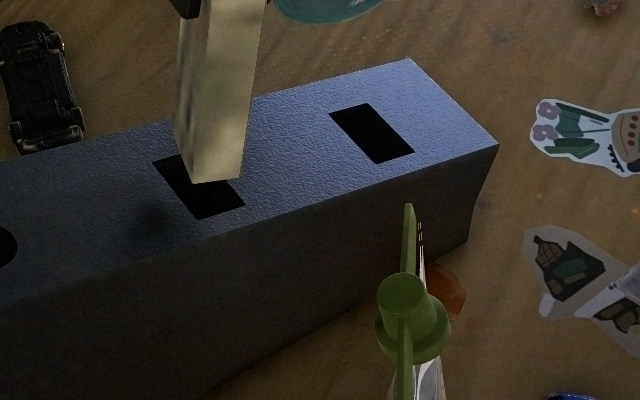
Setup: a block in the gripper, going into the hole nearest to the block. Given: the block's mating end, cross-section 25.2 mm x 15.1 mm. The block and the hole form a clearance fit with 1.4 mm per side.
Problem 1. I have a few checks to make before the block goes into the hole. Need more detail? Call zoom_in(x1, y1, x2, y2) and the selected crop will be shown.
zoom_in(0, 0, 340, 340)
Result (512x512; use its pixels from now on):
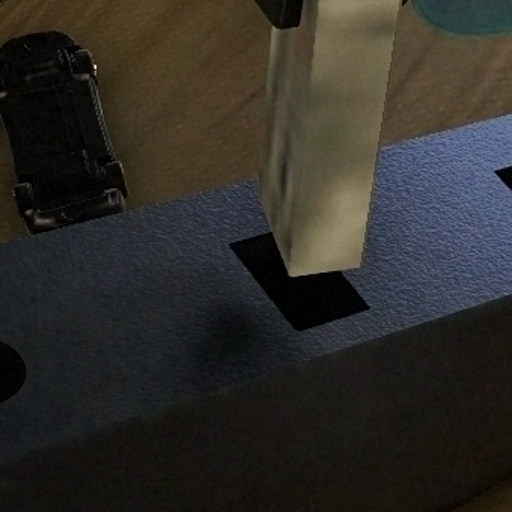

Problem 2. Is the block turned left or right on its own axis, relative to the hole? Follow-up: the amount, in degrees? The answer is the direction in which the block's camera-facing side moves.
left, 15 degrees

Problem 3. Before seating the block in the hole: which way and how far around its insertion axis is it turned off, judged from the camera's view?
clockwise 15°

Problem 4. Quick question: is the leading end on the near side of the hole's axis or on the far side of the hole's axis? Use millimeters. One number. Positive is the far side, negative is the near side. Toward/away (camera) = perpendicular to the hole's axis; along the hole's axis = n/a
-0.1

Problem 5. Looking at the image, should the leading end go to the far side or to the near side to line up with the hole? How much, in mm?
far side, 0.1 mm

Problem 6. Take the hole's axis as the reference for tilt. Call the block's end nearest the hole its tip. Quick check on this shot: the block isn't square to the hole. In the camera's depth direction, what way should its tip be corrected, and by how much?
Toward the camera, 3°

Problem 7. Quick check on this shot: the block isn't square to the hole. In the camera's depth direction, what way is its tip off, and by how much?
Away from the camera, 3°
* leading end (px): (308, 230)
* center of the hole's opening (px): (299, 276)
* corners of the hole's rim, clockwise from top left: (227, 243), (300, 223), (371, 309), (297, 332)
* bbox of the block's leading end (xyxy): [256, 185, 363, 278]
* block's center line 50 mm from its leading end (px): (330, 27)
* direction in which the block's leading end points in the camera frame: [-0.15, 0.70, 0.70]
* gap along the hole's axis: 12.6 mm
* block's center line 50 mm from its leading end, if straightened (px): (353, 24)
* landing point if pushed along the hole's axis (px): (298, 276)
